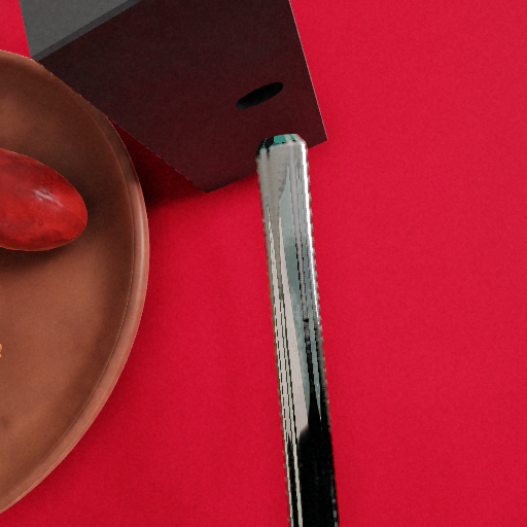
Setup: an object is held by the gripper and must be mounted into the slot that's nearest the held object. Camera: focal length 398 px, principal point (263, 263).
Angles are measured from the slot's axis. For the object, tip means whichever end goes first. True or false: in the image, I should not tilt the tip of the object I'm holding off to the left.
False
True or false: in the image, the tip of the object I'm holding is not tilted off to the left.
True
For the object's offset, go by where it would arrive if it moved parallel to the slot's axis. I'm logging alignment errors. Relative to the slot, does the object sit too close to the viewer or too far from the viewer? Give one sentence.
It sits too close to the viewer.
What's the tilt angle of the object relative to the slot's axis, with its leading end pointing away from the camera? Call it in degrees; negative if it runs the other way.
-6
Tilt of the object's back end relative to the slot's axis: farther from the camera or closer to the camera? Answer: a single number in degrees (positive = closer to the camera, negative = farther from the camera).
-6
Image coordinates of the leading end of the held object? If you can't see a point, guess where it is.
(280, 138)
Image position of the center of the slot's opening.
(259, 96)
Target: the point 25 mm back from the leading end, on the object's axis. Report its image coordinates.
(289, 261)
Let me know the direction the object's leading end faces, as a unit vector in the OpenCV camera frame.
[-0.07, -0.99, 0.10]
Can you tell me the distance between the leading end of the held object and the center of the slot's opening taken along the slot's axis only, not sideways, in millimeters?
15.2
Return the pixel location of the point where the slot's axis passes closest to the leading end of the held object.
(280, 153)
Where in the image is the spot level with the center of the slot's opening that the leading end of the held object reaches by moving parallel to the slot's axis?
(257, 77)
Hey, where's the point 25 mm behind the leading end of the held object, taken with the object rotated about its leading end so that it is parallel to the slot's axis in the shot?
(322, 251)
